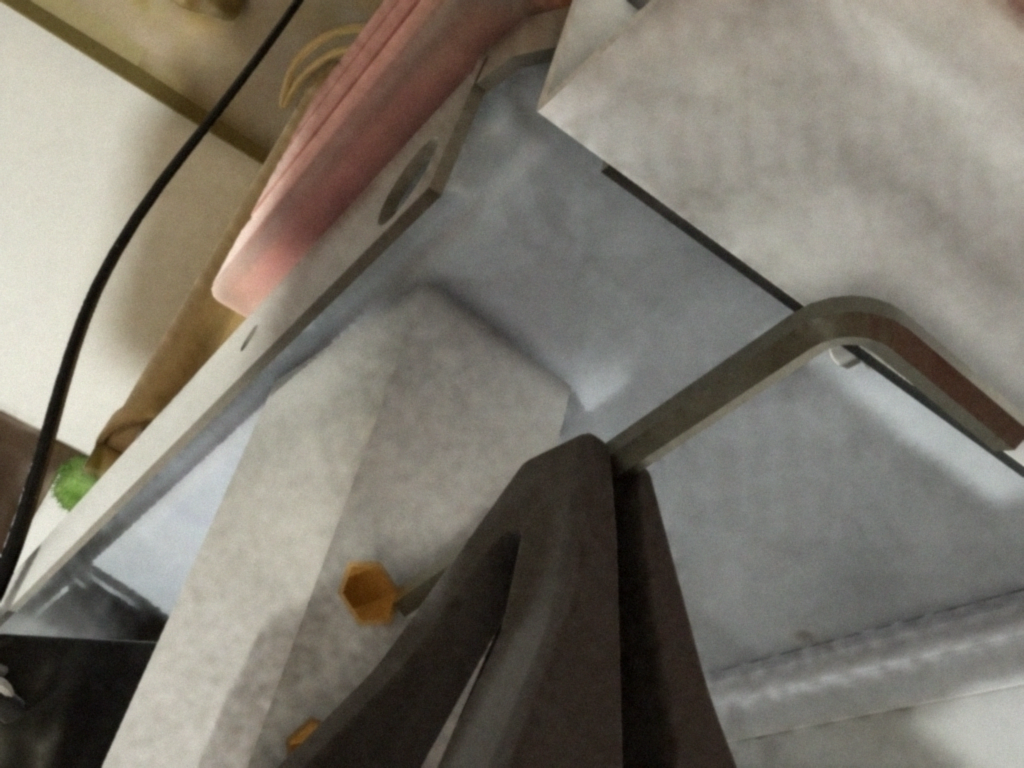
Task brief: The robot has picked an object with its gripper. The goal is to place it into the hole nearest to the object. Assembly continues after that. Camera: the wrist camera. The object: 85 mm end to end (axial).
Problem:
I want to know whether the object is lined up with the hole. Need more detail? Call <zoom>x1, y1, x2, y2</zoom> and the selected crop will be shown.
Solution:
<zoom>280, 480, 500, 700</zoom>
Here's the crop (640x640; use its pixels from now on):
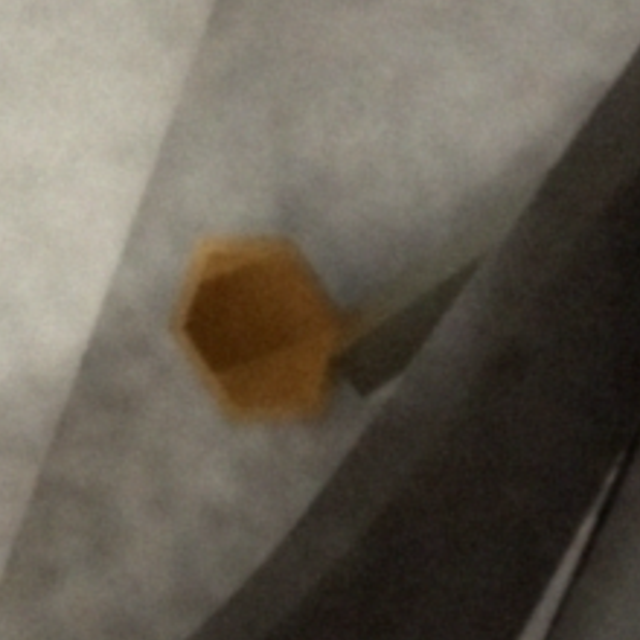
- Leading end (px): (371, 356)
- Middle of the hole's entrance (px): (261, 328)
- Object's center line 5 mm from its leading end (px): (429, 318)
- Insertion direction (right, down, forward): [-0.64, 0.34, 0.69]
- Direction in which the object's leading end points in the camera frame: [-0.64, 0.50, 0.58]

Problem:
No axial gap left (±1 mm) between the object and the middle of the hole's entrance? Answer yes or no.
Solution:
Yes
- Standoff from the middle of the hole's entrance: 0.6 mm
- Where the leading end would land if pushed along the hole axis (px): (364, 358)

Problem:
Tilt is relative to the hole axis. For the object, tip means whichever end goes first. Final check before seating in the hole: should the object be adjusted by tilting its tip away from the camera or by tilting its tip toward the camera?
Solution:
It should be adjusted by tilting its tip 6° away from the camera.

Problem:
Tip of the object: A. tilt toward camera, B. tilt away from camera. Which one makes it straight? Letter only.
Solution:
B

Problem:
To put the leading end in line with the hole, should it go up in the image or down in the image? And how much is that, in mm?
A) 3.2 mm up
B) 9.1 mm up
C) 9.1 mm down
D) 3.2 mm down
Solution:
A

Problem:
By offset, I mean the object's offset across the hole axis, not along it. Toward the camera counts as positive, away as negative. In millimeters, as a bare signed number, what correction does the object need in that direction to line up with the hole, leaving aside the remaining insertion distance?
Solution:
5.4

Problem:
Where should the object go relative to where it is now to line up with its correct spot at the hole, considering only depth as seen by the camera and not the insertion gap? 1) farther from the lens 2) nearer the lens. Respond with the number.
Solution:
2

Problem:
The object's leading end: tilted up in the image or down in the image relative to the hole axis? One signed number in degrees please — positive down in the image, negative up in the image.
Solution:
9

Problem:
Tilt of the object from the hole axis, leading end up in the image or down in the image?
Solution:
Down
